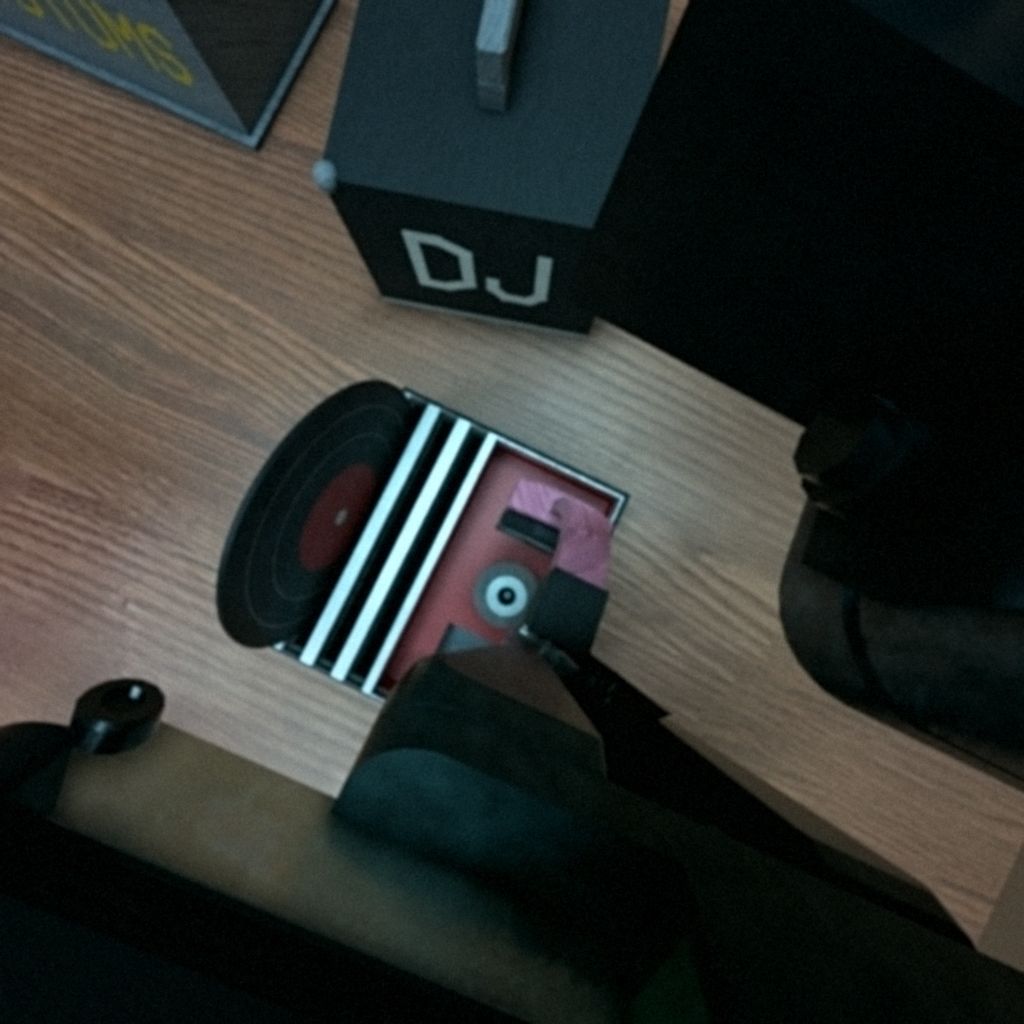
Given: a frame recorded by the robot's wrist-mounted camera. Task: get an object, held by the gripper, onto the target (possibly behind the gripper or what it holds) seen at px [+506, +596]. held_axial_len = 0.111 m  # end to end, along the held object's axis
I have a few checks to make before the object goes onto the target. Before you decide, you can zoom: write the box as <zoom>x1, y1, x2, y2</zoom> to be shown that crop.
<zoom>340, 430, 680, 770</zoom>
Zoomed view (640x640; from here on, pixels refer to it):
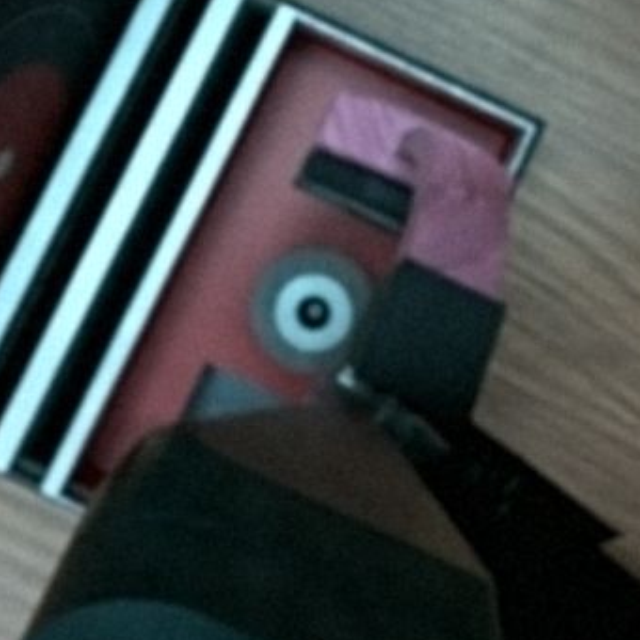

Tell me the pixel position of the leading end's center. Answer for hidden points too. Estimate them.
(313, 329)

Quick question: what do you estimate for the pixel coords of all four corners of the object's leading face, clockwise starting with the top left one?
(368, 121), (440, 158), (256, 543), (179, 508)

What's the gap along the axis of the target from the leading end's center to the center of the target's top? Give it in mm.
Unclear when looking along the axis: probably 19 to 46 mm. A look from the side would settle it.

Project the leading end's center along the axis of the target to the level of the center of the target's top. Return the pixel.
(313, 312)

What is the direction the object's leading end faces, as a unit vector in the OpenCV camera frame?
[-0.09, 0.04, 1.00]

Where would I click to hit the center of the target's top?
(313, 313)

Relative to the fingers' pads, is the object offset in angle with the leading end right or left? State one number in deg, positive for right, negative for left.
0

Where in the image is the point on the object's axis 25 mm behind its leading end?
(321, 347)

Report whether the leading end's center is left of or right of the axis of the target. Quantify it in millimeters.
0.1 mm right

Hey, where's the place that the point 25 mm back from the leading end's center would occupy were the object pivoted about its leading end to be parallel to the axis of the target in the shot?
(312, 345)

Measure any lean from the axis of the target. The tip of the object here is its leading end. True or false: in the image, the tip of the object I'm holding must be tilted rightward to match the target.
True
